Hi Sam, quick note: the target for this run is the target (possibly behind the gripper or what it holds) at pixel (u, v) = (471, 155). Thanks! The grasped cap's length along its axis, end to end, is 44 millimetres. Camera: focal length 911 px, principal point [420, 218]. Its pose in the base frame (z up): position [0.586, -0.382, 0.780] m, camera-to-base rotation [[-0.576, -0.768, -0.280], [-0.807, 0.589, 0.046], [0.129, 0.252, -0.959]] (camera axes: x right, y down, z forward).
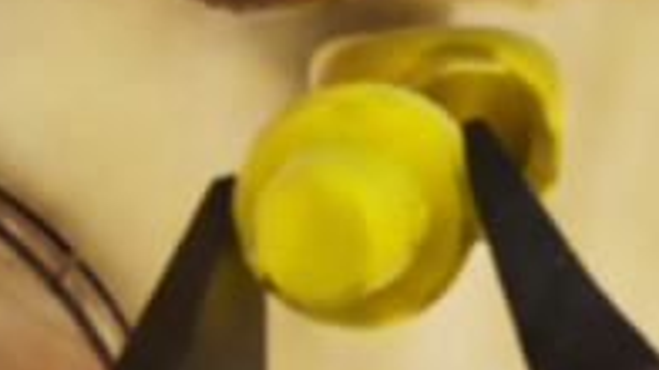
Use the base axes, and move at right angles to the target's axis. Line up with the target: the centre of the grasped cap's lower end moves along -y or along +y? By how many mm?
-y, 20 mm
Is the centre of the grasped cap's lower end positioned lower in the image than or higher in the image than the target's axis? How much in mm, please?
Lower, 6 mm
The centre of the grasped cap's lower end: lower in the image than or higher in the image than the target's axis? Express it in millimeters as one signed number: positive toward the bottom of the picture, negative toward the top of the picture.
6
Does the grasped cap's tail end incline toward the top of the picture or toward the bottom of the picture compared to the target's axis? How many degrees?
Up, 6°
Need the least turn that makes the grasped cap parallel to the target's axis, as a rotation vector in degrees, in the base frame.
[8, -13, 0]
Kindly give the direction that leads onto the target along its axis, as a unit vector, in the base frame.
[0.00, 0.00, -1.00]
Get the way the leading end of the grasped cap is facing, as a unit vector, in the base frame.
[-0.22, -0.14, -0.96]
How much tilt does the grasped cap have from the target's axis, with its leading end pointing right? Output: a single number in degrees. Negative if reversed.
14
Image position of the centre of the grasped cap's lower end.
[370, 197]
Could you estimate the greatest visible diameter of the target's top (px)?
187 px
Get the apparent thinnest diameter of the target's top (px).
178 px
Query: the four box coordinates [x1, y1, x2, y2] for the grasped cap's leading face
[260, 83, 483, 307]
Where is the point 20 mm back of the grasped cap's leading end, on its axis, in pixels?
[348, 214]
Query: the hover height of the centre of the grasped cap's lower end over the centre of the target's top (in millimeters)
7 mm
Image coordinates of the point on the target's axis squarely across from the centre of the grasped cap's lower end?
[478, 162]
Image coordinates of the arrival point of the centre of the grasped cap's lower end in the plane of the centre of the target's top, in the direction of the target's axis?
[367, 189]
